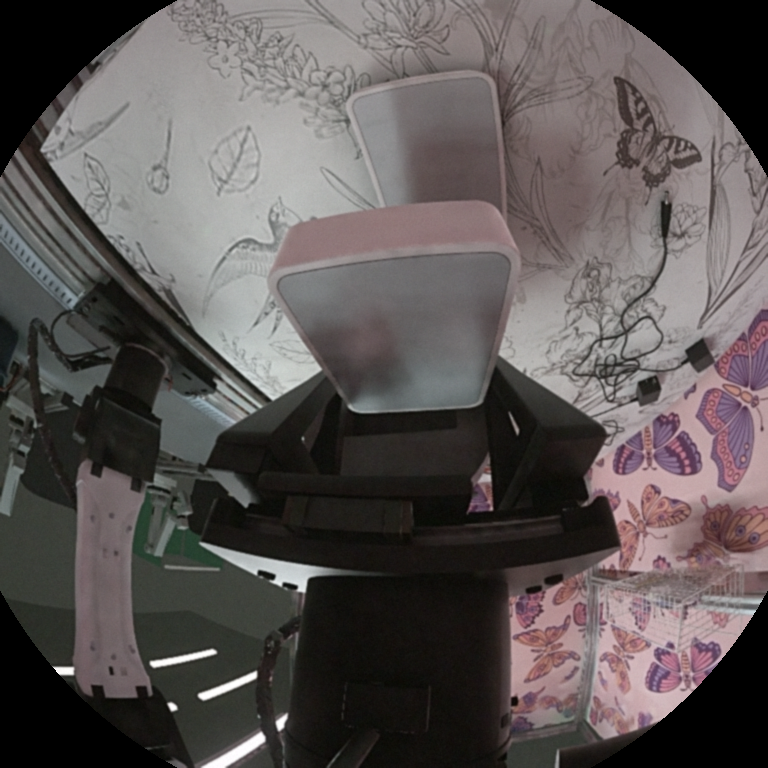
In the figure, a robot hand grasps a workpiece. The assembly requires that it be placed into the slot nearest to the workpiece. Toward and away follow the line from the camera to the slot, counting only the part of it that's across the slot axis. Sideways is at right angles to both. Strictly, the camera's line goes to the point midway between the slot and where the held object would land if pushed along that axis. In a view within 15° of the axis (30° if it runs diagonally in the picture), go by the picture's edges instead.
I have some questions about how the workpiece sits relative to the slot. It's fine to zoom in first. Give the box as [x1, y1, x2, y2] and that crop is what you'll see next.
[230, 200, 540, 510]
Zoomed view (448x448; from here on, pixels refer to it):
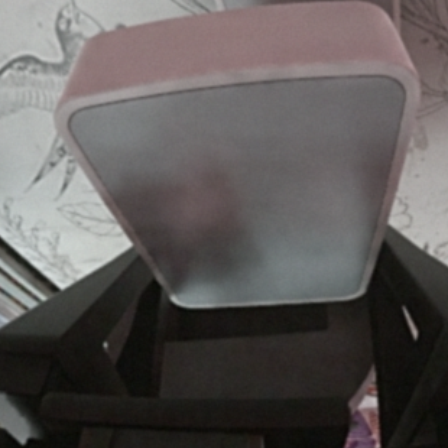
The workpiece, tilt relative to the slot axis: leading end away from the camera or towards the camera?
Away
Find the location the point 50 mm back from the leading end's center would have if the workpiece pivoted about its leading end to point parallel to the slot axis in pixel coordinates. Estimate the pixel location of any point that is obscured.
(235, 191)
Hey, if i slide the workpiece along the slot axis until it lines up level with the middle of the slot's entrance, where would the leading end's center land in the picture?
(276, 297)
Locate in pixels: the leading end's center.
(268, 277)
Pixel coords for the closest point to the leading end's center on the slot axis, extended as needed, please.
(224, 286)
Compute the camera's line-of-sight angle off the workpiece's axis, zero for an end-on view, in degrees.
25.1°
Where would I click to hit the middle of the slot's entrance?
(235, 305)
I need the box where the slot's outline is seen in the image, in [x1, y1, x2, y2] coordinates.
[150, 265, 328, 342]
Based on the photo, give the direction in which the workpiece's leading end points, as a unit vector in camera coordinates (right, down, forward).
[0.17, 0.44, 0.88]
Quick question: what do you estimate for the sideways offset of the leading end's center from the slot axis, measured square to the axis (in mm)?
16.9 mm
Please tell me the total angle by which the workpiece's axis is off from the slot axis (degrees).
6.7°
